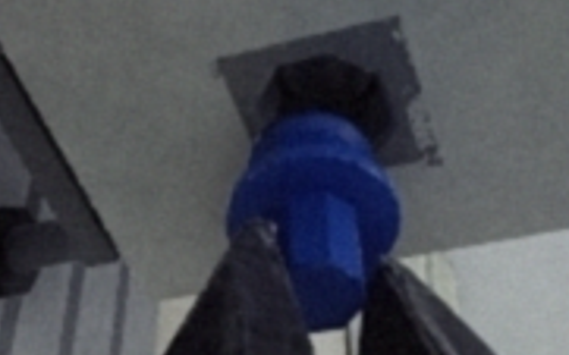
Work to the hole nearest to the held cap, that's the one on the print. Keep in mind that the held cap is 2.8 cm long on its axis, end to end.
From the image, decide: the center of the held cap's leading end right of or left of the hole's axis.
left
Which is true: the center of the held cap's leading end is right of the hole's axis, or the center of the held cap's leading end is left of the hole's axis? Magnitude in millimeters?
left, 1 mm
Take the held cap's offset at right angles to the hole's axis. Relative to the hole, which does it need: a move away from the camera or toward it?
toward
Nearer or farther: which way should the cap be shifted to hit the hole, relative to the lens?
Nearer
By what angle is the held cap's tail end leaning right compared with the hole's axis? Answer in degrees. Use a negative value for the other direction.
+5
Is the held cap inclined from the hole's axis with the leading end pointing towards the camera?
no
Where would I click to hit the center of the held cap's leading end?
(309, 154)
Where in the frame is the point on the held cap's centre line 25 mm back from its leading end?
(316, 280)
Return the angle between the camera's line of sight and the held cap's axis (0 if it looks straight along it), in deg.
36°
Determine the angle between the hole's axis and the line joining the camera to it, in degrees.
37°
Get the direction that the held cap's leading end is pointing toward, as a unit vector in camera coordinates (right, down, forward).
[-0.04, -0.43, 0.90]
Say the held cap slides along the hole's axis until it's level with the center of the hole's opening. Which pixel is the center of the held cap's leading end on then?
(310, 144)
